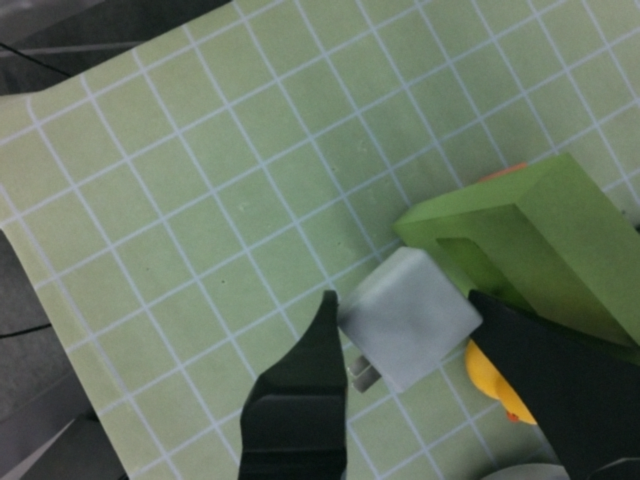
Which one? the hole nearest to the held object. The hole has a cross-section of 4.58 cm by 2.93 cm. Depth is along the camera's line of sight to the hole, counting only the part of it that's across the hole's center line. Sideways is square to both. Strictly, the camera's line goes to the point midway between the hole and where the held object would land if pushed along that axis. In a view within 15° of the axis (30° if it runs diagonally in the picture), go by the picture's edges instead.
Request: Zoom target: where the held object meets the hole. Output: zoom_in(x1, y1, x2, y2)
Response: zoom_in(300, 120, 640, 460)
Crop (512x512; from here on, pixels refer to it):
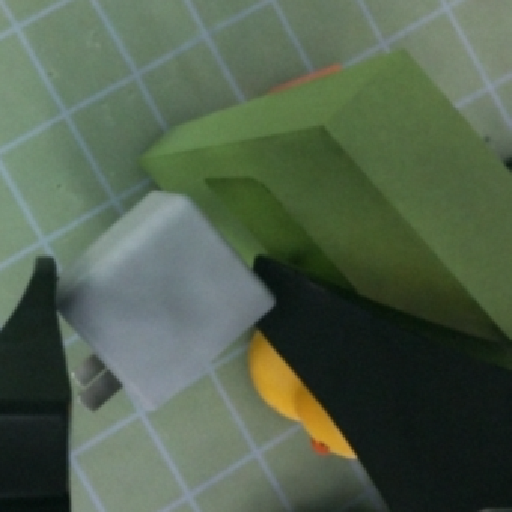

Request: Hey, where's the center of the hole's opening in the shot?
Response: (272, 230)

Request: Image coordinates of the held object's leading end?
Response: (212, 237)

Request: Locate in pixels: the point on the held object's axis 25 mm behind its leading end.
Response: (156, 287)

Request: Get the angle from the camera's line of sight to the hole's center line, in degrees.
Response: 68

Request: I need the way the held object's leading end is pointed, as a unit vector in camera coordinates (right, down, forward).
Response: [0.75, -0.66, 0.00]

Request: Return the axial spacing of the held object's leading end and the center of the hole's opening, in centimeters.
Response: 1.44

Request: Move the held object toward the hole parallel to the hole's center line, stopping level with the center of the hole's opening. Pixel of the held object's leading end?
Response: (243, 208)

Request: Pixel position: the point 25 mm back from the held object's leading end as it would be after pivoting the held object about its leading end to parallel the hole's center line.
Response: (158, 289)

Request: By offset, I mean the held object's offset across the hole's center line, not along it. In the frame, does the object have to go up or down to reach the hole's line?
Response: It has to go down in the frame.

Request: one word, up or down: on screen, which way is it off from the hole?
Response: up

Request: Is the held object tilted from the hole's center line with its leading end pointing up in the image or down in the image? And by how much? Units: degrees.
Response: 2 degrees down

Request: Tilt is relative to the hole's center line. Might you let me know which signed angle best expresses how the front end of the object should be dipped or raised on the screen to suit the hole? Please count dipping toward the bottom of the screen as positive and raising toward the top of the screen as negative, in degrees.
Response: -2°

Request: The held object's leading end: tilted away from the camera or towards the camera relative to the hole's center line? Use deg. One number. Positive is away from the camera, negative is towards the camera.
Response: -2

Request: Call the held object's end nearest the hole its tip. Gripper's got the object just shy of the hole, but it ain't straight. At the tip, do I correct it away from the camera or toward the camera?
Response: Away

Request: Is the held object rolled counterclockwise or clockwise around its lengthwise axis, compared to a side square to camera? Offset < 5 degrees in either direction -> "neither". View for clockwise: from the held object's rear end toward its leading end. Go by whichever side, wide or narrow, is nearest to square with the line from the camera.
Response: Clockwise

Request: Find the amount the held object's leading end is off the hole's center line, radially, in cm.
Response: 1.03
